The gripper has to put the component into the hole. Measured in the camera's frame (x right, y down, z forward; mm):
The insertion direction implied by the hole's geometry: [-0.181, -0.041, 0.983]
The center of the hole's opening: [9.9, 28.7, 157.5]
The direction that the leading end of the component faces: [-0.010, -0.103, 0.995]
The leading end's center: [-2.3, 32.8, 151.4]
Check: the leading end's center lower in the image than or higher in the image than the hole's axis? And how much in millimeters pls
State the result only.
lower, 4 mm
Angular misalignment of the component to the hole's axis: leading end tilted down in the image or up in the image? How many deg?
up, 3 deg
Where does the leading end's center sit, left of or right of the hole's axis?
left
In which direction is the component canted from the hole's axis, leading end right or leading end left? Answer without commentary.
right
